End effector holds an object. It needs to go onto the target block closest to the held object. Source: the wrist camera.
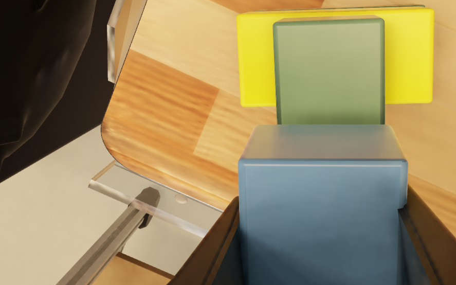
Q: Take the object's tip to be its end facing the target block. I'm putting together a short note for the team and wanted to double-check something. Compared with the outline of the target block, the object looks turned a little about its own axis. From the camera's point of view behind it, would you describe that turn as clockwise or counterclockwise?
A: Clockwise

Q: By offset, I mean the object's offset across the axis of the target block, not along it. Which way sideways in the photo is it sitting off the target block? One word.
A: left

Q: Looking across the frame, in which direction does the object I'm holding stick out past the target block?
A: To the left.

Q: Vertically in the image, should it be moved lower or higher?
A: Higher

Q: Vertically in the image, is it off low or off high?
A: Low
